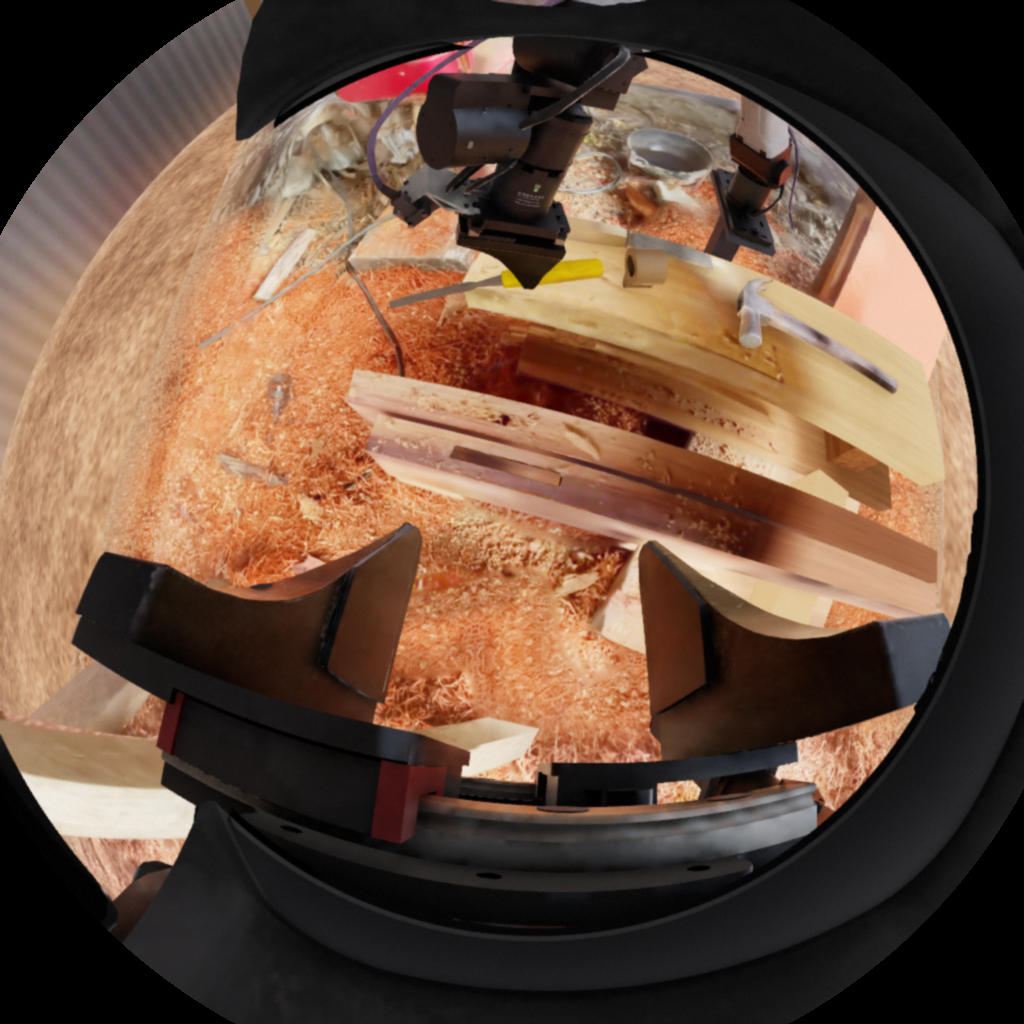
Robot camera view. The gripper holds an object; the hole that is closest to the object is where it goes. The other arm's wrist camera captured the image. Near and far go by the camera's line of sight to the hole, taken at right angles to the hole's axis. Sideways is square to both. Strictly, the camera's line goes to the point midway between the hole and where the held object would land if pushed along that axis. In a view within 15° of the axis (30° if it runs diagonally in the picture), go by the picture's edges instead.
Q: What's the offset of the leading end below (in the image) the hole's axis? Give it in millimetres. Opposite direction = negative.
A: 2

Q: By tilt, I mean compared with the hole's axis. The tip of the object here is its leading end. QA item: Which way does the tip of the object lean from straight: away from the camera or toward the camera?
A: The tip leans 3° toward the camera.

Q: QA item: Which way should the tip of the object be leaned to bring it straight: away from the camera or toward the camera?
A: The tip should be leaned 3° away from the camera.

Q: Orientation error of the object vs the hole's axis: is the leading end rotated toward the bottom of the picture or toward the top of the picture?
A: up

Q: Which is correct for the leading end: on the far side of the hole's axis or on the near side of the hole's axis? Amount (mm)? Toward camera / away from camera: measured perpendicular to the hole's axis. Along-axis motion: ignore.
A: Hard to tell from this view: somewhere between 4 mm to the near side and 11 mm to the far side. I'd look again from closer, or from another side.
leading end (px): x=602, y=267
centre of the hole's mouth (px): x=630, y=266
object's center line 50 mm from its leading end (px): x=558, y=272
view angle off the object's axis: 78 degrees
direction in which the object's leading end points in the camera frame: [0.99, -0.14, -0.10]
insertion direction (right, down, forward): [0.99, -0.12, -0.02]
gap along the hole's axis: 33 mm
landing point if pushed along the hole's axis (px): x=630, y=267
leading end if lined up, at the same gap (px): x=603, y=266
